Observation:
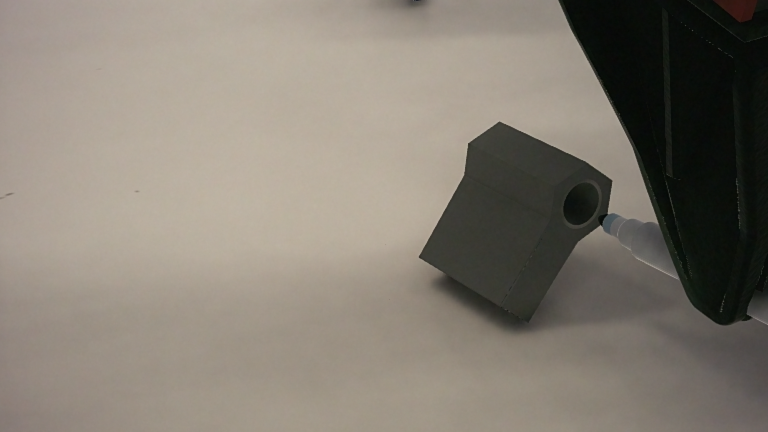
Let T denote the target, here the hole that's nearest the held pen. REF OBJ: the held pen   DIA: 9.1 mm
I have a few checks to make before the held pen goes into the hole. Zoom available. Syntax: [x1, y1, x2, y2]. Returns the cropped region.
[520, 120, 700, 300]
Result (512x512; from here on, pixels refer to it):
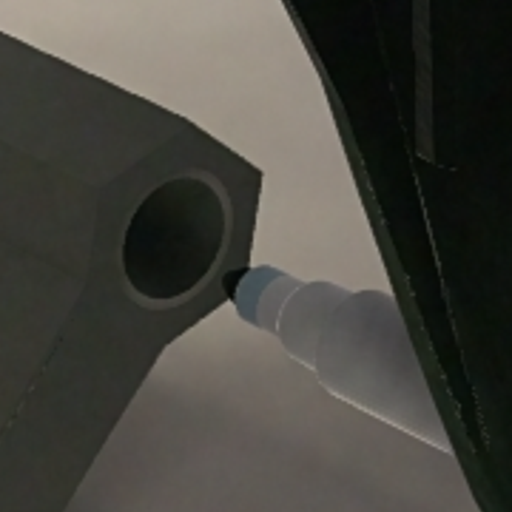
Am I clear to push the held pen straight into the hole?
No. Shift the held pen 1.0 mm up in the image and 2.3 mm closer to the camera. Then push it straight in.
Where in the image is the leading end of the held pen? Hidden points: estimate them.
[227, 278]
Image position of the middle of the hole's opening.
[173, 238]
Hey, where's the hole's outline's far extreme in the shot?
[215, 259]
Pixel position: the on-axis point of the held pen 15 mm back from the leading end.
[347, 337]
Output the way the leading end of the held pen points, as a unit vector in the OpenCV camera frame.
[-0.55, -0.32, 0.78]
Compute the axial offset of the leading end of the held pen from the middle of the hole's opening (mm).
5.4
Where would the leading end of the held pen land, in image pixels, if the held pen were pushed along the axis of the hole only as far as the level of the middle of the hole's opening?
[186, 258]
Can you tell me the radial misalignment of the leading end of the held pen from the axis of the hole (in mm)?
2.5
